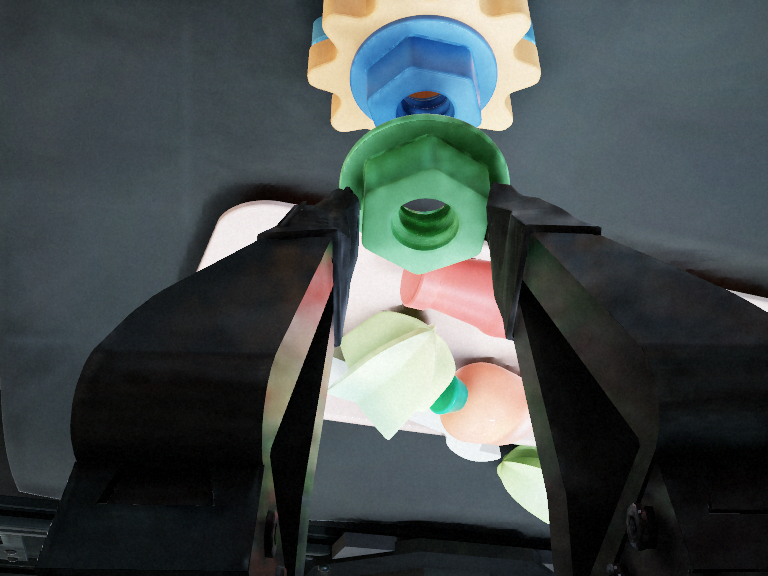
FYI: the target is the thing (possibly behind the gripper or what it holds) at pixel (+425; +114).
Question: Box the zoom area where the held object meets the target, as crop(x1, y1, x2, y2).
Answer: crop(280, 0, 590, 310)
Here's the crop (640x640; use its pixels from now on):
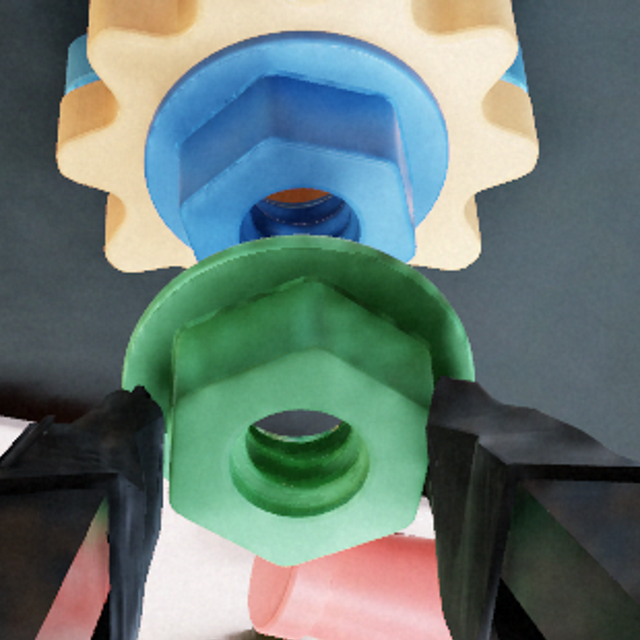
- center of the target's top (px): (299, 235)
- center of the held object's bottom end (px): (297, 383)
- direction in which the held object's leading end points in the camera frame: [0.02, -0.71, 0.71]
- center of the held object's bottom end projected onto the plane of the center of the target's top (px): (290, 217)
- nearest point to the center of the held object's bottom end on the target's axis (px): (306, 401)
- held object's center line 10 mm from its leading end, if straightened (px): (300, 463)
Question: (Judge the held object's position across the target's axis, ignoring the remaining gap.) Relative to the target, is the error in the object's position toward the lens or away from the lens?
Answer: Toward the lens
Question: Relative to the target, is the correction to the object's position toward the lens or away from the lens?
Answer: Away from the lens
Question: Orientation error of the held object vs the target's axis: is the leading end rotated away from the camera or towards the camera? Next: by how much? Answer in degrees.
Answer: 11 degrees away
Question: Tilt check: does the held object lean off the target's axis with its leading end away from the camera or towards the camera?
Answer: away
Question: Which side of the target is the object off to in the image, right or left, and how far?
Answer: Left, 0.9 mm
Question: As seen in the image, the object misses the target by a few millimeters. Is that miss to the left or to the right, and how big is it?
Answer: To the left, 0.9 mm
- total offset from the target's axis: 2.9 mm
